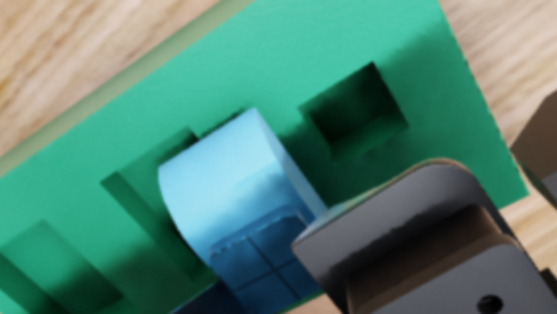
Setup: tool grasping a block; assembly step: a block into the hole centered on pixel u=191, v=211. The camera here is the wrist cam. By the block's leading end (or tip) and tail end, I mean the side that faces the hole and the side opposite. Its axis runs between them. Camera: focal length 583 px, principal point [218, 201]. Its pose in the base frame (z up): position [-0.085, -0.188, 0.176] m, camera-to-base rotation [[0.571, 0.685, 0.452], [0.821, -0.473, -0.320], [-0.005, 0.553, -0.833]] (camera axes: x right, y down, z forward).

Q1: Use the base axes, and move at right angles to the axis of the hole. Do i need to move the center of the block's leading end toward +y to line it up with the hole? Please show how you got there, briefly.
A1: Move to the right ≈ -18.4 mm, along [0.57, 0.82, 0.00]
Move away from the viewer ≈ 12.5 mm, along [0.82, -0.57, 0.00]
y: -18.4 × 0.82 + 12.5 × -0.57 = -22.2 mm
Final answer: no
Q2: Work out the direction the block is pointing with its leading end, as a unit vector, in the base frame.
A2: [-0.01, -0.01, -1.00]
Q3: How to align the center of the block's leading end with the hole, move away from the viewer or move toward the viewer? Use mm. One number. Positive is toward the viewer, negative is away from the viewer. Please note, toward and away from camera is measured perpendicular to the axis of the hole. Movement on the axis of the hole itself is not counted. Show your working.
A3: Leading end at [253, 198], hole at [191, 211]
Gap along the axis ≈ 11.3 mm
Pushed straight in, it lands at [251, 177]
Its miss has a component of 34.1 px toward the viewer
Scale that way ≈ 2.73 px/mm
Offset = 34.1 / 2.73 = 12.5 mm
Final answer: -12.5
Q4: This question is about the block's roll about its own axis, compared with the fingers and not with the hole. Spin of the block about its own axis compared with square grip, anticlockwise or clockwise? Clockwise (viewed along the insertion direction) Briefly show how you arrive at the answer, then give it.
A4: Across its leading end, its midline runs from [208, 224] to [300, 170]
Square in the fingers, that would run from [210, 227] to [298, 167]
So it's rolled about 5° clockwise
Final answer: clockwise
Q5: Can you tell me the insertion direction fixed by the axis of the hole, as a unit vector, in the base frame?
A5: [0.00, 0.00, -1.00]
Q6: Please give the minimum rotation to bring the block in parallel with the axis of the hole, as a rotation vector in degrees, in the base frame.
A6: [1, 0, 0]
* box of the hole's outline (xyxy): [98, 125, 278, 283]
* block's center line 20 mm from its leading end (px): [257, 241]
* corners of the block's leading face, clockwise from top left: [157, 167], [254, 106], [341, 227], [252, 274]
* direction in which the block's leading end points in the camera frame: [-0.01, -0.55, 0.83]
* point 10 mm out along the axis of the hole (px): [190, 230]
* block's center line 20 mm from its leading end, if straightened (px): [256, 241]
